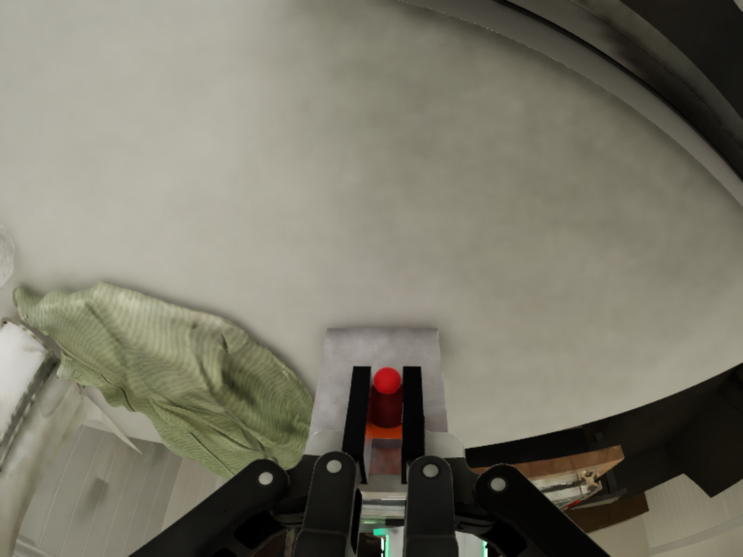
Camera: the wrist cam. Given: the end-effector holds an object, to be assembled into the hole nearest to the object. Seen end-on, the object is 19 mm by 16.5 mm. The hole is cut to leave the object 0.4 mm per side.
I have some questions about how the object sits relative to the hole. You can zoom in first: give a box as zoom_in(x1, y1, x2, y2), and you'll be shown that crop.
zoom_in(310, 340, 470, 500)
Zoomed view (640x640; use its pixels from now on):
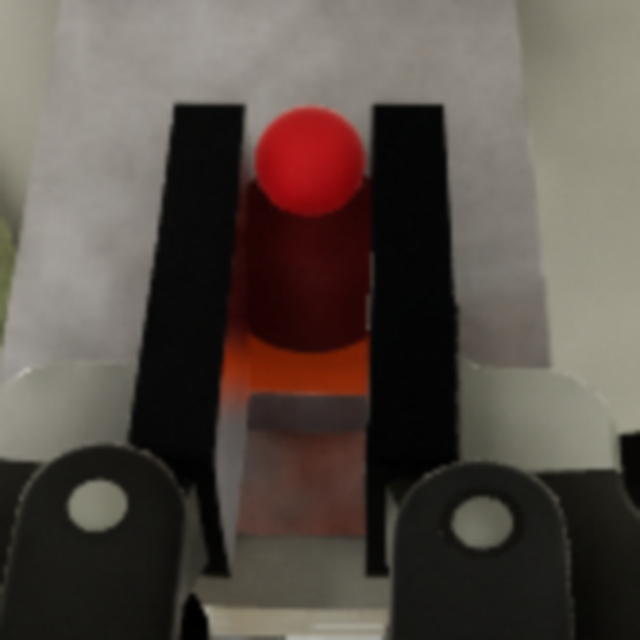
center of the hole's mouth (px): (316, 360)
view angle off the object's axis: 39°
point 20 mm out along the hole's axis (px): (315, 276)
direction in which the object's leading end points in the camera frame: [0.04, 0.90, 0.43]
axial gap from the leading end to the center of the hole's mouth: 10.6 mm
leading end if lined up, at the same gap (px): (315, 318)
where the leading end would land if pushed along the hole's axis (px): (313, 383)
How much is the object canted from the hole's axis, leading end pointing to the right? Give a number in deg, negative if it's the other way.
0
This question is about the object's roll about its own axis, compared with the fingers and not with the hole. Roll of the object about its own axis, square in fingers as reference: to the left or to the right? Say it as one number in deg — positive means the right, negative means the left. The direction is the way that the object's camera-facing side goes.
0
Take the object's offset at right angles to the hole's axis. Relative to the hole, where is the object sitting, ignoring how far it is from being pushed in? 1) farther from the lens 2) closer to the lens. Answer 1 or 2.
2
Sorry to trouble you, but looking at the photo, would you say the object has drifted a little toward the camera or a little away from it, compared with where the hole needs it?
toward
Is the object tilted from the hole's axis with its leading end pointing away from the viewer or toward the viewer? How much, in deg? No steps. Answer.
13° toward
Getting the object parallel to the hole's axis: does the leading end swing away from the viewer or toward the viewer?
away
